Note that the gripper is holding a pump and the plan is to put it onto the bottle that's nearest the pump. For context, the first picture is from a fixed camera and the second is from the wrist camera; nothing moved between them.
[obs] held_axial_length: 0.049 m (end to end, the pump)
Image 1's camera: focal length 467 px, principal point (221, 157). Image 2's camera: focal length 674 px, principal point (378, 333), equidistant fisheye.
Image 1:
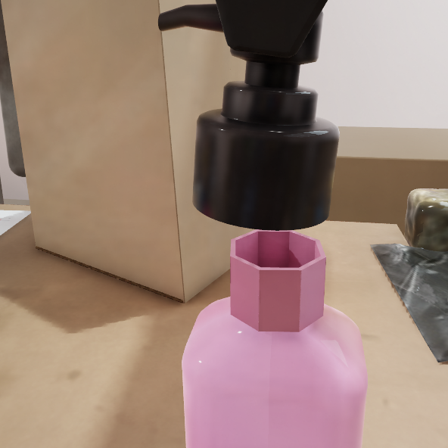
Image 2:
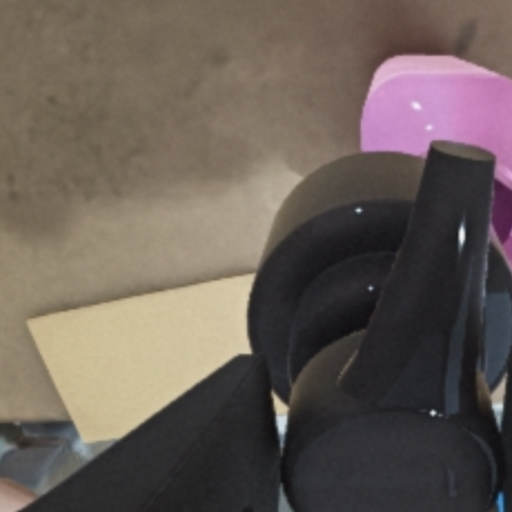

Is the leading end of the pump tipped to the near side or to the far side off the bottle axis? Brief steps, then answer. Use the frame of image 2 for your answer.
If it were straight, the pump would be seen about 21° from end-on
It's seen about 25° from end-on
Its rear end leans 25 - 21 = 4° to the far side, so its leading end points to the near side
=> Near side
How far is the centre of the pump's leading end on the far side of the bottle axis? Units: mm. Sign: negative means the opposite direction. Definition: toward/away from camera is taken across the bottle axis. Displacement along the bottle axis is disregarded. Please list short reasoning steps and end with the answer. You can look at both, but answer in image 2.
Image 2: leading end at (381, 262), bottle at (468, 241)
Image 1: leading end at (260, 203), bottle at (276, 247)
Let g be the gap along the axis, d the offset away from image 2's camera, and s the offset to the right in image 2
s ≈ -14.9 mm
In image 2 it looks -1.7 mm out along the axis: 0.34 g + 0.92 d + 0.16 s = -1.7
In image 1 it looks 11.1 mm out along the axis: 0.9 g + 0.06 d + 0.43 s = 11.1
Solving: g = 19.9 mm, d = -6.6 mm
=> -6.6
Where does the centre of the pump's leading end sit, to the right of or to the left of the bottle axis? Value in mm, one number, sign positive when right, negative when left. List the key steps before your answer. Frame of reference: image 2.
Leading end at (381, 262), bottle at (468, 241)
Gap along the axis ≈ 19.8 mm
Pushed straight on, it lands at (381, 223)
Its miss has a component of 82.1 px left
Scale that way ≈ 5.52 px/mm
Offset = 82.1 / 5.52 = 14.9 mm
=> -14.9
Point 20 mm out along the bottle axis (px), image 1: (277, 184)
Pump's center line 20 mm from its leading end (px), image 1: (267, 127)
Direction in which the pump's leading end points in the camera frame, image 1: [-0.07, 0.97, 0.24]
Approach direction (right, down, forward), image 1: [0.01, 0.97, 0.25]
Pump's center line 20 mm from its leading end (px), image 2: (385, 328)
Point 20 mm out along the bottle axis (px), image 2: (483, 283)
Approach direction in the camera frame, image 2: [0.00, -0.45, 0.89]
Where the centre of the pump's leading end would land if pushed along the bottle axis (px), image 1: (259, 272)
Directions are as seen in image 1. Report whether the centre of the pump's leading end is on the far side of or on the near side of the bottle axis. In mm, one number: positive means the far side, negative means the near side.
-15.5
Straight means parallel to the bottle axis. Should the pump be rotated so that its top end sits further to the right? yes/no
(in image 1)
no
